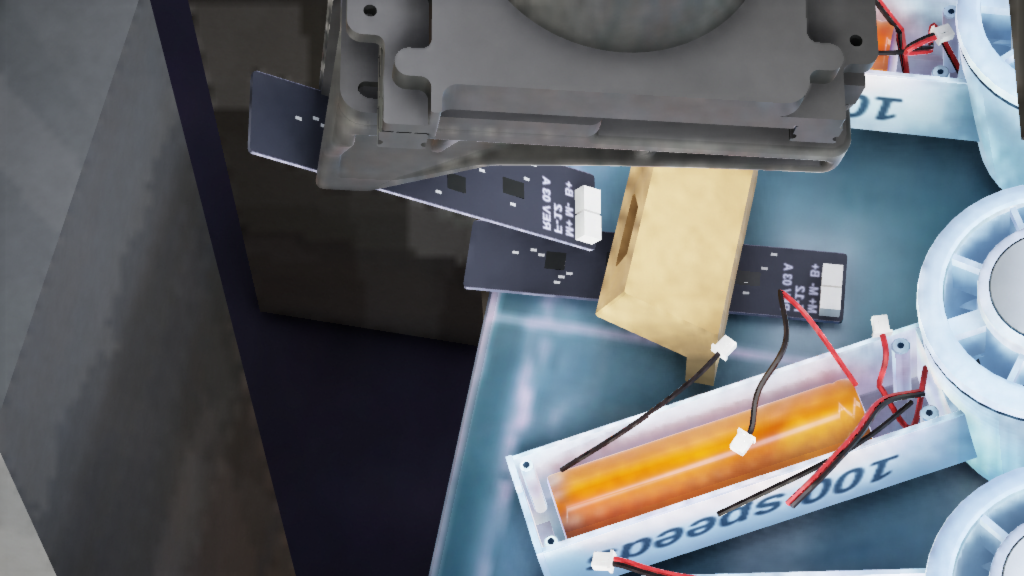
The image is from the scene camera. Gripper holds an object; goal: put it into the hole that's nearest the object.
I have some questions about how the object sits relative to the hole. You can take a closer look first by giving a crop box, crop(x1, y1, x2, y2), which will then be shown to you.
crop(370, 30, 660, 320)
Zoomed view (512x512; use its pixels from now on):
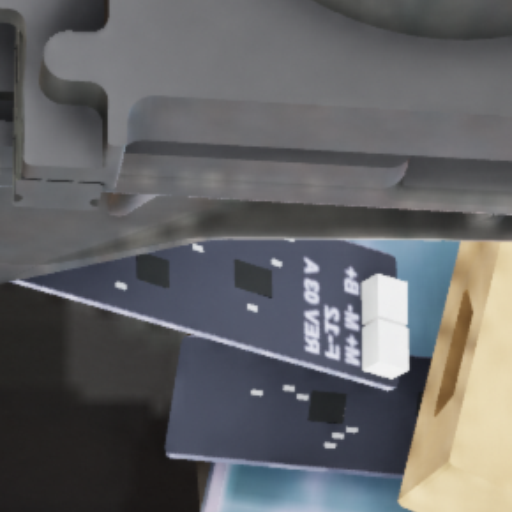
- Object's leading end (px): [403, 319]
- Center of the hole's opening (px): [457, 347]
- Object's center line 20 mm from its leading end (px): [283, 282]
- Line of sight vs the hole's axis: 72°
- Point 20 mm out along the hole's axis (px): [328, 287]
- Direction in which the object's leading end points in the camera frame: [0.81, 0.22, 0.54]
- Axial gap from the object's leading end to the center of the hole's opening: 8 mm
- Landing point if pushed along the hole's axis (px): [453, 342]
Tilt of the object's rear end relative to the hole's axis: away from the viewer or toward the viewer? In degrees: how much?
17° toward
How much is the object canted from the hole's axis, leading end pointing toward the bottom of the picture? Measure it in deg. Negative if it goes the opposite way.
-7
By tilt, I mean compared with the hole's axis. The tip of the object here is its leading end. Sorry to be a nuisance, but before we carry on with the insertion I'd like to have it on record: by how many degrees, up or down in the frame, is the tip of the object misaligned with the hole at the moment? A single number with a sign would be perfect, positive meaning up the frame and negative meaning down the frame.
+7°
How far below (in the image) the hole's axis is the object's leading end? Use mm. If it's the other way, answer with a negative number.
0
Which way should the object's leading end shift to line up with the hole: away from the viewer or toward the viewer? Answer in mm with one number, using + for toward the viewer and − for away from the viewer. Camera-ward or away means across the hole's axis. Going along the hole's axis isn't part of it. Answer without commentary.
2
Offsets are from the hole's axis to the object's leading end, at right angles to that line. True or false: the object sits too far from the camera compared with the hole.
True
